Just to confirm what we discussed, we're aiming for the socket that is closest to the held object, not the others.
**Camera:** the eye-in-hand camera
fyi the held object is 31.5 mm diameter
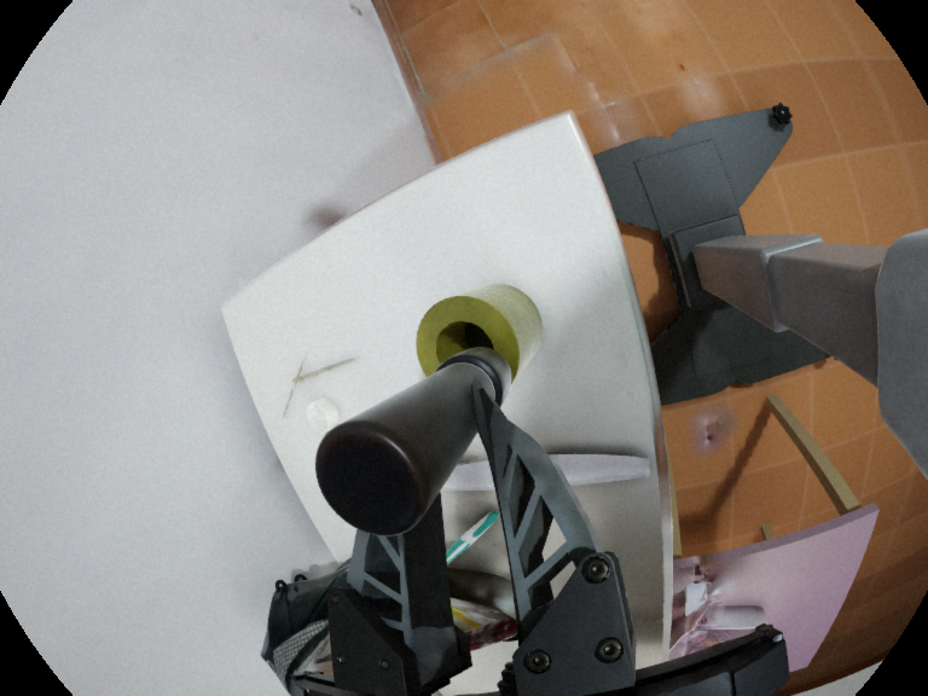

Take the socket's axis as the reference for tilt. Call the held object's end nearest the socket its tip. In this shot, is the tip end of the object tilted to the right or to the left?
It's tilted to the left.
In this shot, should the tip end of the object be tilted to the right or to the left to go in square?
It should be tilted to the right.
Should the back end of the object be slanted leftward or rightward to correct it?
It should be slanted leftward.
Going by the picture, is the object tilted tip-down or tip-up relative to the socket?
tip-down
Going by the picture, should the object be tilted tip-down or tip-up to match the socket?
tip-up
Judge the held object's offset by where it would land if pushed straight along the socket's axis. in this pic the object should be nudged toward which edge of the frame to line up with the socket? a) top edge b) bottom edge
a
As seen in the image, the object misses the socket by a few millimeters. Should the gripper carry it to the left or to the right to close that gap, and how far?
To the left, 11.9 mm
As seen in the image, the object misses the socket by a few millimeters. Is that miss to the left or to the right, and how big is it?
To the right, 11.9 mm
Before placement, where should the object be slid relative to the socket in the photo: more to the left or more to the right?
It should be slid more to the left.
